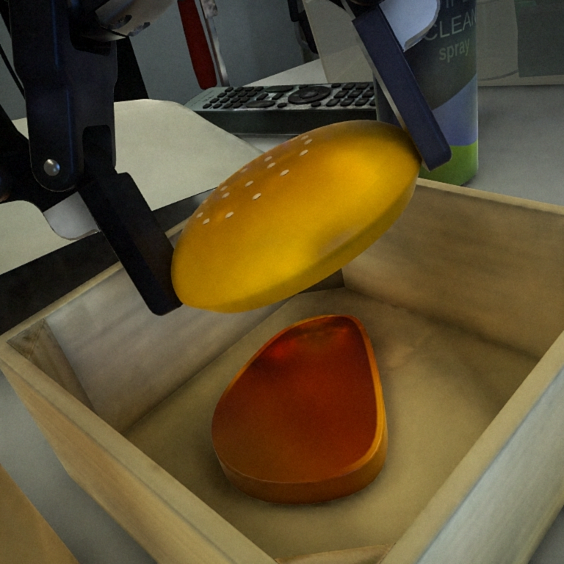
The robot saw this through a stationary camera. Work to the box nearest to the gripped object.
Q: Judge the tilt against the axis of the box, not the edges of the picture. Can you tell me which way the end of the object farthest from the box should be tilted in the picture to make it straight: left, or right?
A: Right

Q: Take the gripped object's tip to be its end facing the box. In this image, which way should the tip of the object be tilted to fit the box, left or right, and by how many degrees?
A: Left, 19 degrees

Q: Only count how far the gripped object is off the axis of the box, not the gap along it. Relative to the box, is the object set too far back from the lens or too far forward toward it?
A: Too far back from the lens, 6.6 mm.

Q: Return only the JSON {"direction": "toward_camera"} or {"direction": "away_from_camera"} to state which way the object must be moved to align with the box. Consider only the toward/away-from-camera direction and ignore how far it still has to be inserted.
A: {"direction": "toward_camera"}

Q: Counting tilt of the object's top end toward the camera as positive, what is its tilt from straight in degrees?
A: -10°
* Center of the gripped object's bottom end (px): (299, 232)
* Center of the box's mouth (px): (307, 288)
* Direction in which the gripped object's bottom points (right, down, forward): [0.51, 0.77, 0.39]
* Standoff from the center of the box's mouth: 13.7 mm
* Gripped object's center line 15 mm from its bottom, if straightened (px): (289, 182)
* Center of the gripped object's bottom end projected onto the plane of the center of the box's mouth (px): (308, 274)
